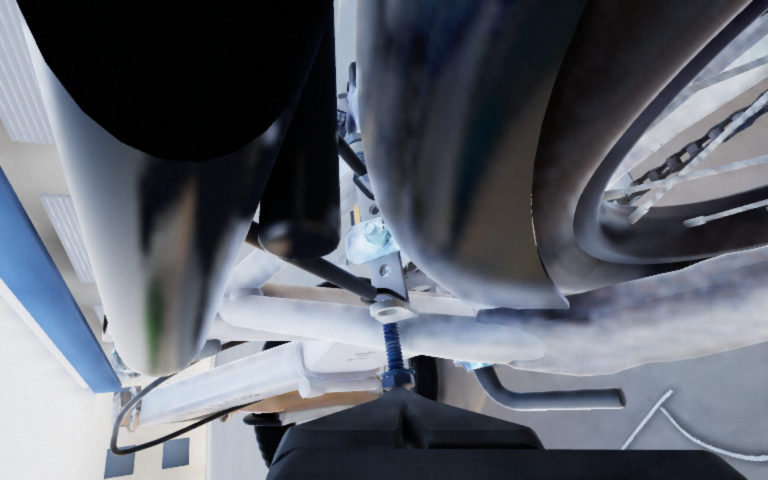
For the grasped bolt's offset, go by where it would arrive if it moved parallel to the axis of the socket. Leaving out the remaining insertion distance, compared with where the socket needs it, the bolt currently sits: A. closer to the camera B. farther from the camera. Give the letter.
B
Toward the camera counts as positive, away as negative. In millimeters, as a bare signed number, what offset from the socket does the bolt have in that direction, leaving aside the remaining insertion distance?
-7
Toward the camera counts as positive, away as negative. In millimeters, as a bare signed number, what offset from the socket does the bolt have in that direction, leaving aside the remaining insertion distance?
-7
